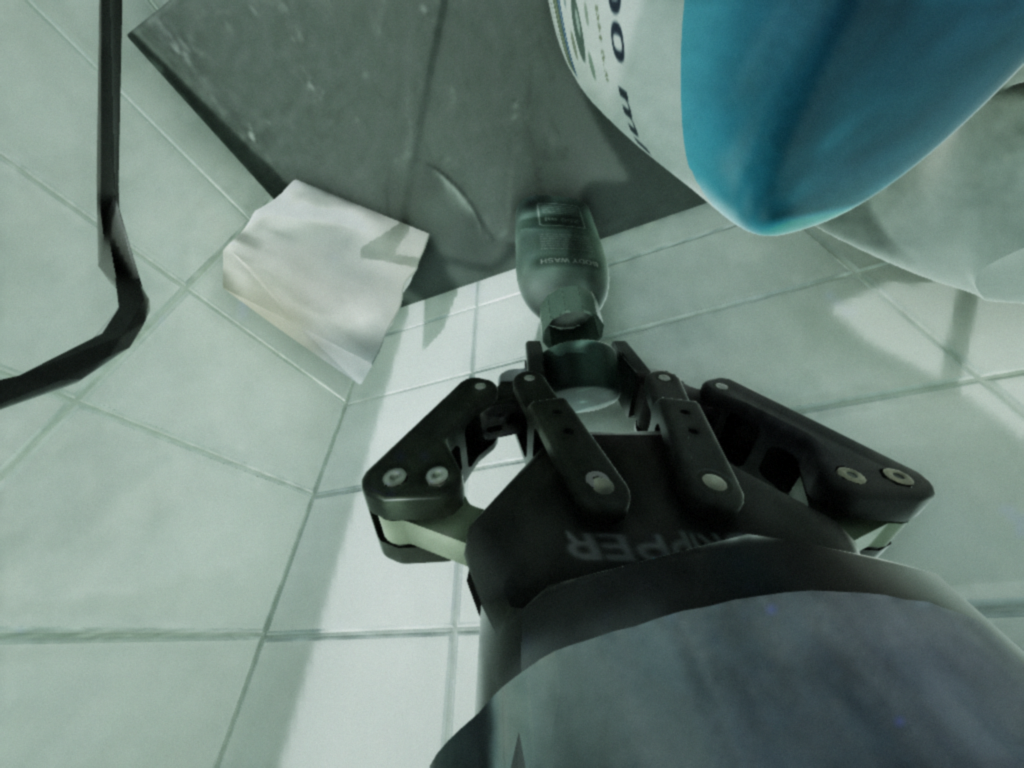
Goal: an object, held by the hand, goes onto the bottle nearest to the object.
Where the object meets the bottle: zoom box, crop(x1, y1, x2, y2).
crop(490, 260, 640, 410)
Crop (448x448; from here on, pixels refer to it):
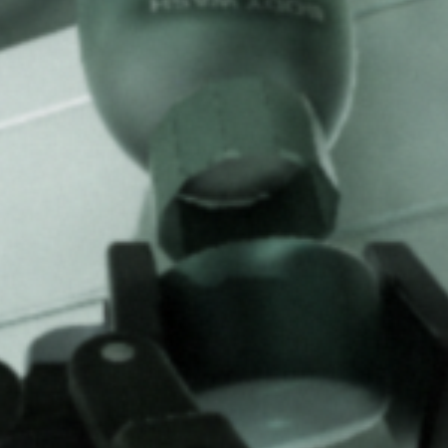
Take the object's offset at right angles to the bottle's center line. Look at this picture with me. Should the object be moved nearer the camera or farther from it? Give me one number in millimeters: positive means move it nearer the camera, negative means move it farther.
-1.8 mm
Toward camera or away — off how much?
1.8 mm toward the camera.
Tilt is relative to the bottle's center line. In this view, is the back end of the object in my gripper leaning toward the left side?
Yes
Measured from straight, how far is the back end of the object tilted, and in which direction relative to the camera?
12°, away from the camera
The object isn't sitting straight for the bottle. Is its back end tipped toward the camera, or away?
Away
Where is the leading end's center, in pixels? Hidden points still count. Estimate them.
[258, 290]
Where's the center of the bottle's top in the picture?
[246, 220]
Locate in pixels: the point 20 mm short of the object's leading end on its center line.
[269, 400]
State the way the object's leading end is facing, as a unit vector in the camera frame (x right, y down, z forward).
[0.00, -0.90, 0.43]
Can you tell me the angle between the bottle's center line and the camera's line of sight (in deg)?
45°
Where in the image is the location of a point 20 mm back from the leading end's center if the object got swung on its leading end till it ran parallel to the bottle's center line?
[276, 386]
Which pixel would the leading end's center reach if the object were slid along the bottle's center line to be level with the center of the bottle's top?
[243, 213]
